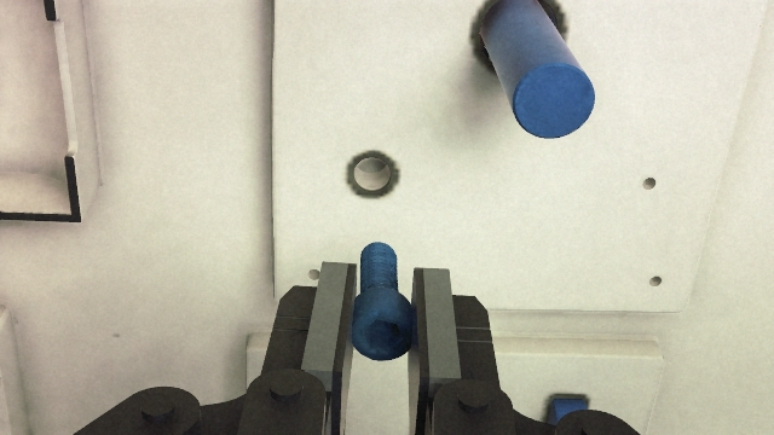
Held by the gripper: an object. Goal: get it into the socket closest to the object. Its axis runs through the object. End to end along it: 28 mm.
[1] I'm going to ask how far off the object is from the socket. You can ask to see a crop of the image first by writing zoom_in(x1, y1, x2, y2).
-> zoom_in(250, 150, 490, 390)
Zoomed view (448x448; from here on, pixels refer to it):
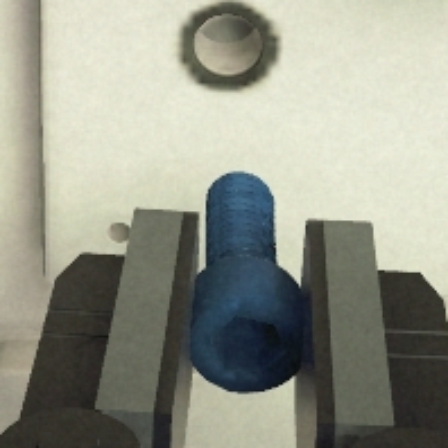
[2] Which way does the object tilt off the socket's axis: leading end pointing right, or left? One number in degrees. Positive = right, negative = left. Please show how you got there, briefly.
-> Leading end at (240, 200)
20 mm back along its center line: (245, 302)
If it were straight, that would be at (247, 301)
The difference has a component of 1.8 px left
At about 9.52 px/mm, that's 1.8 / 9.52 = 0.2 mm
Its tail end leans asin(0.2 / 20) = 1° that way, so its leading end points right
Final answer: +1
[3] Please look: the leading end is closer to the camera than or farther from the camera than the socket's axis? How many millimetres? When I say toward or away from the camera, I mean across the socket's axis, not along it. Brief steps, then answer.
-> Leading end at (240, 200), socket at (227, 47)
Gap along the axis ≈ 33.1 mm
Pushed straight in, it lands at (230, 66)
Its miss has a component of 19.6 px farther from the camera
Scale that way ≈ 6.74 px/mm
Offset = 19.6 / 6.74 = 2.9 mm
Final answer: 2.9 mm farther
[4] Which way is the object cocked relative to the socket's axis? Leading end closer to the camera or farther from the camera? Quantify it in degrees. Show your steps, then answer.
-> If it were straight, the object would be seen about 32° from end-on
It's seen about 33° from end-on
Its tail end leans 33 - 32 = 1° farther from the camera, so its leading end points closer to the camera
Final answer: 1 degree closer
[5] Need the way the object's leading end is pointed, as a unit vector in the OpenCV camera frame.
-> [-0.04, -0.50, 0.86]
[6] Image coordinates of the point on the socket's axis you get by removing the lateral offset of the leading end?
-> (236, 179)
